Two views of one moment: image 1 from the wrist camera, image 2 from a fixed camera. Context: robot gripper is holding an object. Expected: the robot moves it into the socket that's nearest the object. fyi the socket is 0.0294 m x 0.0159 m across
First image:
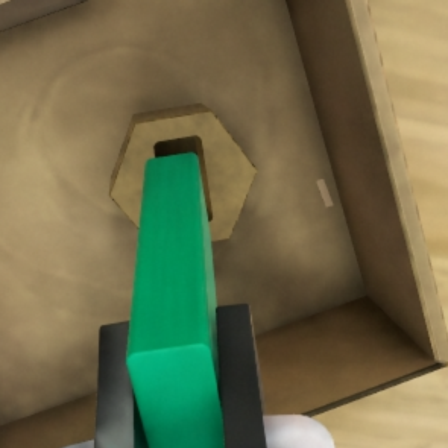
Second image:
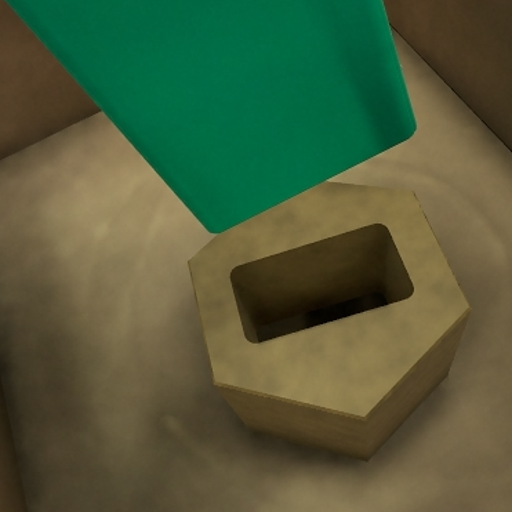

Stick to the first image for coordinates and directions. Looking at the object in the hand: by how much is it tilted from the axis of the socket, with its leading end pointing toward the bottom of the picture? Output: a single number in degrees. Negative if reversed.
-14
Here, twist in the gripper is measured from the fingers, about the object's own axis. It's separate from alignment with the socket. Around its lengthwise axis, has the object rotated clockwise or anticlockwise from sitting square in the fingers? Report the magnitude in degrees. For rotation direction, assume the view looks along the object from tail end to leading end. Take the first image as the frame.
0 degrees
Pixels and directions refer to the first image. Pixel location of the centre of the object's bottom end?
(178, 201)
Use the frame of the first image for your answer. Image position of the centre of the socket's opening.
(183, 183)
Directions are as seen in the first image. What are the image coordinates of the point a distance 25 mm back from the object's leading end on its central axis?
(179, 242)
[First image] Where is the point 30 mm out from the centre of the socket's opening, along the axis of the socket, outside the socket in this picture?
(192, 201)
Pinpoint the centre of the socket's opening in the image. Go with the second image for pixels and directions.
(317, 281)
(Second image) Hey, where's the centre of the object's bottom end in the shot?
(294, 150)
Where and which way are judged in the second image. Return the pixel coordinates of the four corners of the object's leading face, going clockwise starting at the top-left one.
(192, 163), (378, 62), (422, 134), (209, 240)
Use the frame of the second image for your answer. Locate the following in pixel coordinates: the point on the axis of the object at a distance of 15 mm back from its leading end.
(245, 61)
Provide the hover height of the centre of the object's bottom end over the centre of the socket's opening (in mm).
29.4
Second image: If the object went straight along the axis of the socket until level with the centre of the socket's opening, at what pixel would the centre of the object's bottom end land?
(314, 262)
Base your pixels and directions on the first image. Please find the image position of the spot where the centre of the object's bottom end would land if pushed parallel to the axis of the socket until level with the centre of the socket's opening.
(172, 183)
